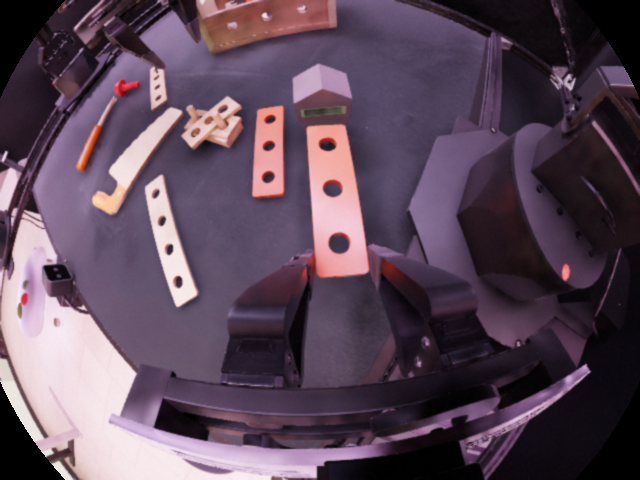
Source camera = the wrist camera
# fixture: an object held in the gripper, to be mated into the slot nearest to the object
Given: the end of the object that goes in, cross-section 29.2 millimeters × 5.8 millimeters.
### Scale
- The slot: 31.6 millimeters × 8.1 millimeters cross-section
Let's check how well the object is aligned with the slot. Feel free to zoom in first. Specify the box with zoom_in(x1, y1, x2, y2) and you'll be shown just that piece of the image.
zoom_in(210, 60, 460, 310)
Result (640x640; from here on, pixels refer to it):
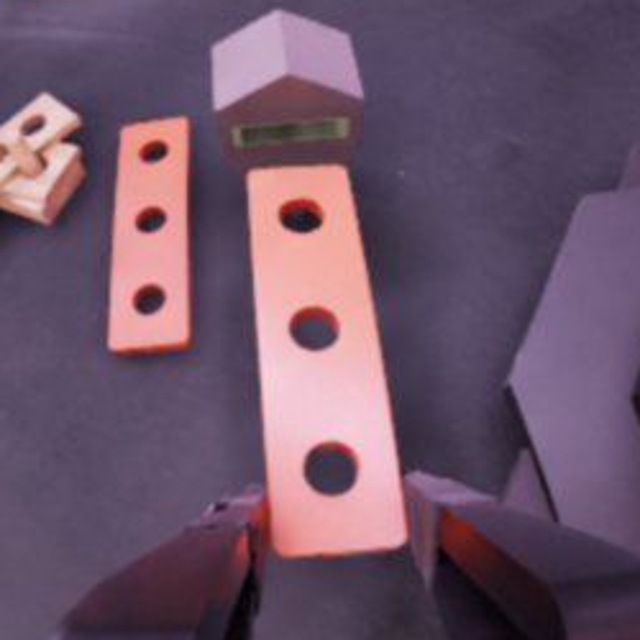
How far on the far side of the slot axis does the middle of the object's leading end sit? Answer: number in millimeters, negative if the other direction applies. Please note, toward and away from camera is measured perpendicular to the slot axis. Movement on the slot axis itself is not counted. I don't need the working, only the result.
-4.1
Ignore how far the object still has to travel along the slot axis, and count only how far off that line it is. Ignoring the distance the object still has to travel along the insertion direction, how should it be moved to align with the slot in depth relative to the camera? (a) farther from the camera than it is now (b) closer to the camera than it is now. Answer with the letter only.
a
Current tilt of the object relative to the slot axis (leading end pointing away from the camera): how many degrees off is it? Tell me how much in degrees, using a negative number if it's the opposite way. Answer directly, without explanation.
4
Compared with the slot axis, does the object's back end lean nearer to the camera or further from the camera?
Nearer
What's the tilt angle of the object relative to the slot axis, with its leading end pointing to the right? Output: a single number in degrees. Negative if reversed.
0
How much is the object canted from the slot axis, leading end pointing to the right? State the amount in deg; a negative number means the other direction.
0
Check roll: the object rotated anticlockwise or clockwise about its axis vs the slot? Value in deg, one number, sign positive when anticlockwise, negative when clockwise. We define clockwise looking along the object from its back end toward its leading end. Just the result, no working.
-3
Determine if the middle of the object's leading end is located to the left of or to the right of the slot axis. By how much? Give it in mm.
0.1 mm left
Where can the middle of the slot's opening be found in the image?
[291, 131]
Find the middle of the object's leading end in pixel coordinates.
[296, 172]
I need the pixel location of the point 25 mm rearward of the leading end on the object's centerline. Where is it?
[304, 238]
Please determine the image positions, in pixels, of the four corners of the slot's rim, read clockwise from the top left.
[239, 128], [341, 119], [340, 135], [242, 144]
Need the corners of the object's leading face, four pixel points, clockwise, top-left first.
[248, 169], [344, 164], [342, 176], [249, 182]
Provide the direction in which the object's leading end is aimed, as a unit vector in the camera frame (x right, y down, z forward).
[-0.08, -0.96, 0.27]
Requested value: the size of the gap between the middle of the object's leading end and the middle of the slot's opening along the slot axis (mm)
20.8
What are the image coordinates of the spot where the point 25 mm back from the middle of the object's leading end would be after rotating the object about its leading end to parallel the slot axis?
[305, 241]
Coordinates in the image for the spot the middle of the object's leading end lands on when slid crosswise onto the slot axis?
[297, 180]
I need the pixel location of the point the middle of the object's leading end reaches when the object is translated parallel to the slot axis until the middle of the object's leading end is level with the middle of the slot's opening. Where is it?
[289, 123]
